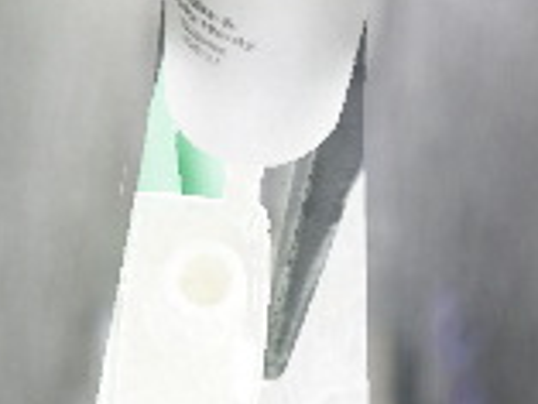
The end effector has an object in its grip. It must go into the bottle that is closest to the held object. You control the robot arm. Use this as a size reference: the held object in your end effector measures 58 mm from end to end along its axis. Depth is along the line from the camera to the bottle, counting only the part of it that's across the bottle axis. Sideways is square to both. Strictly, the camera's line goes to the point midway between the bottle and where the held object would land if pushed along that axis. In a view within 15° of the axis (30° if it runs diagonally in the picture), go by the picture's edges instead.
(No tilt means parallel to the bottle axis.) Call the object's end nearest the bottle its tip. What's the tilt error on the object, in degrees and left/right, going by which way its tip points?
7° right
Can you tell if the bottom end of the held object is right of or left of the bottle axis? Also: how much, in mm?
0 mm
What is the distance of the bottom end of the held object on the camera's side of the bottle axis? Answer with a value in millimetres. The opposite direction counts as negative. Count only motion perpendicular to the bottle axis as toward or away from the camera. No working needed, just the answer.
0
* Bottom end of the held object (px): [237, 215]
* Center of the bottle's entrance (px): [205, 279]
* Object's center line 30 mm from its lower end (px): [256, 70]
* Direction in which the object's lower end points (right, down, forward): [-0.02, 0.40, 0.92]
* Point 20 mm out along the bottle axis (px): [234, 217]
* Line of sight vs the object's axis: 24 degrees
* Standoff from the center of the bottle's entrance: 21 mm
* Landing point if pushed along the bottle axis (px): [205, 281]
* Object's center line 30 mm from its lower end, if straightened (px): [303, 79]
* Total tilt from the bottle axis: 8 degrees
